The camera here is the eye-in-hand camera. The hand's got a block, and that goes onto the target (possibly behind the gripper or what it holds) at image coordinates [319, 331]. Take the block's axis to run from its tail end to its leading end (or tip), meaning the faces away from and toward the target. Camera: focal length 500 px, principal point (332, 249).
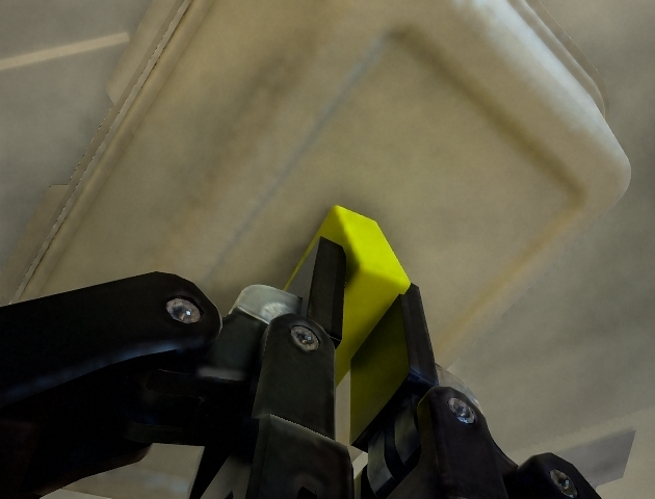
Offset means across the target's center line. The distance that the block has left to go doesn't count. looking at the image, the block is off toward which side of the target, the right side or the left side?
the left side
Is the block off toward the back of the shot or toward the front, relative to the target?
Toward the front
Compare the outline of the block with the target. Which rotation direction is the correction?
Clockwise
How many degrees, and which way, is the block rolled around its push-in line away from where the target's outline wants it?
9° counterclockwise.
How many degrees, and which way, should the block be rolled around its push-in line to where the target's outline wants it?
9° clockwise.
